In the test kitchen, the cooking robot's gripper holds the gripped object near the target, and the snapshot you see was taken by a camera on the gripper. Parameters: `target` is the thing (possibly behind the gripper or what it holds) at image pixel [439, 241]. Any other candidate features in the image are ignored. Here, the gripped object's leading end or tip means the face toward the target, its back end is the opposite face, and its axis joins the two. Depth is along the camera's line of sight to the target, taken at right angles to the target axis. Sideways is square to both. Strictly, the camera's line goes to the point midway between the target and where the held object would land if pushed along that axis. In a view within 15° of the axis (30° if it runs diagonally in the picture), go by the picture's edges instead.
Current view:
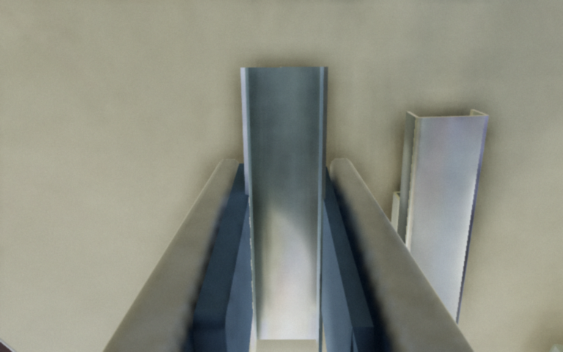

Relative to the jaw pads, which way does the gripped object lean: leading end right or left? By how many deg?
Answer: 0°
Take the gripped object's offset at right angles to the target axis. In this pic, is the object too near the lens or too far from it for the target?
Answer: Too near
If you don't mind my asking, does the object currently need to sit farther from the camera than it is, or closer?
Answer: farther
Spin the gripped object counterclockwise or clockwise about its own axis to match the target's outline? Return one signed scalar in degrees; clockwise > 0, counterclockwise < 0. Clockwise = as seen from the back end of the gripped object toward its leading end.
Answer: -1
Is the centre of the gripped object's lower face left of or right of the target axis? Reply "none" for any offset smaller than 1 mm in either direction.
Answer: Left
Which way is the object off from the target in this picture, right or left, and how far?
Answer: Left, 23.9 mm
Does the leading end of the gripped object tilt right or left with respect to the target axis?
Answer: Left
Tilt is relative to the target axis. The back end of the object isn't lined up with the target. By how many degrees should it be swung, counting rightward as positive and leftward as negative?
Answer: -2°
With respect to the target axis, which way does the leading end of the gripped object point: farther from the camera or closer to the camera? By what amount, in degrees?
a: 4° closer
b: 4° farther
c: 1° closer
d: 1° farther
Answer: b
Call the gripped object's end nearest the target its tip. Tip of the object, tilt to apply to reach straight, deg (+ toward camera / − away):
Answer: 4°
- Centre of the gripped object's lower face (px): [285, 215]
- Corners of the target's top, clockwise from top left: [415, 116], [492, 114], [458, 342], [396, 343]
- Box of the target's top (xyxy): [396, 114, 492, 343]
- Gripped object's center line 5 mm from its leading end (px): [285, 226]
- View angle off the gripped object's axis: 22°
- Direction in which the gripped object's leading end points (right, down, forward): [0.00, -0.27, 0.96]
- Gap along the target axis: 4.2 mm
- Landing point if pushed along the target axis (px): [285, 205]
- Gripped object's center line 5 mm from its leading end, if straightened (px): [285, 228]
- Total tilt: 4°
